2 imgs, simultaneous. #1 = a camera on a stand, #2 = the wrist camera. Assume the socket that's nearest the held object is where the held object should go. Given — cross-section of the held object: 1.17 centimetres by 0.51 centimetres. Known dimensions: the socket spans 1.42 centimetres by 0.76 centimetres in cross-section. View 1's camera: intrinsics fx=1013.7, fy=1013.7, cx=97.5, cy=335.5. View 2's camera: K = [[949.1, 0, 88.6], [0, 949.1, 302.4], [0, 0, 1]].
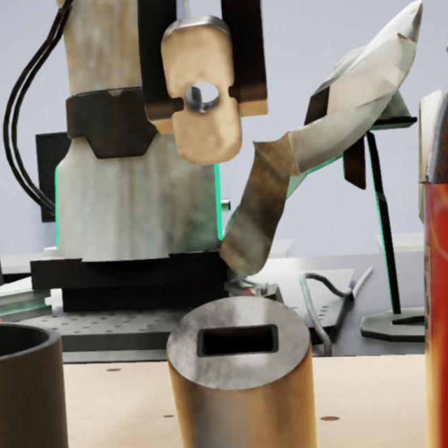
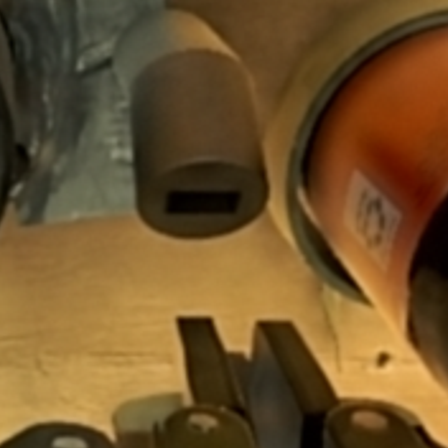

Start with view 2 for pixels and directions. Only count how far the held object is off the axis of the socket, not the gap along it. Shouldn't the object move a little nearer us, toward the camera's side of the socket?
No

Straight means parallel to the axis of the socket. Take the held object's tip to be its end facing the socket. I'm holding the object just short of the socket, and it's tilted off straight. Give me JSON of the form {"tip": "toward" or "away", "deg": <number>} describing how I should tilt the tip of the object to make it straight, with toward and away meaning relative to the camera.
{"tip": "toward", "deg": 6}

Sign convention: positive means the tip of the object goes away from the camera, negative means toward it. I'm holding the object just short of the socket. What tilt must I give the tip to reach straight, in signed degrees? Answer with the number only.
-6
